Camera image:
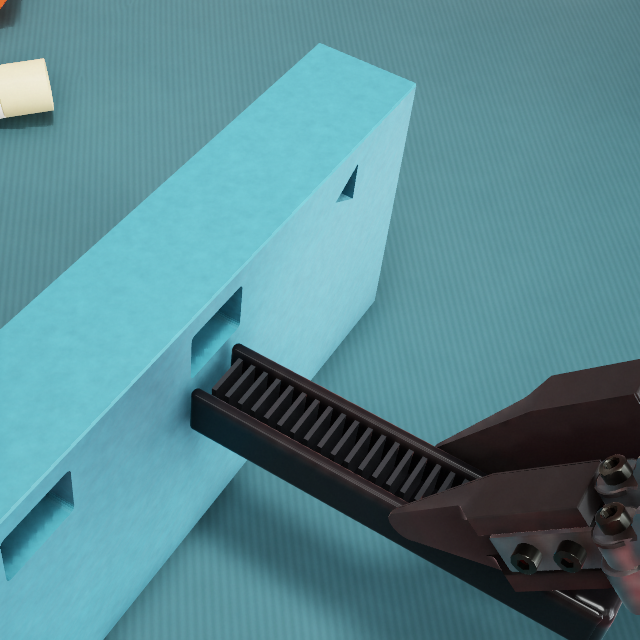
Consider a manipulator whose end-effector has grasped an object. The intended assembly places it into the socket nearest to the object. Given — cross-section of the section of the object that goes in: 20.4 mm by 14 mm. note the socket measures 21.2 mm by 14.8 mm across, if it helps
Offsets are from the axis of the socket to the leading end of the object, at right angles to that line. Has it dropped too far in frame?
Yes
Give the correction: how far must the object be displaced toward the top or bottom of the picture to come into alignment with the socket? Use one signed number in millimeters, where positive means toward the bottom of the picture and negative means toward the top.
-11.4 mm
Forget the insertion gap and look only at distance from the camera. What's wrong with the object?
Too far from the camera.
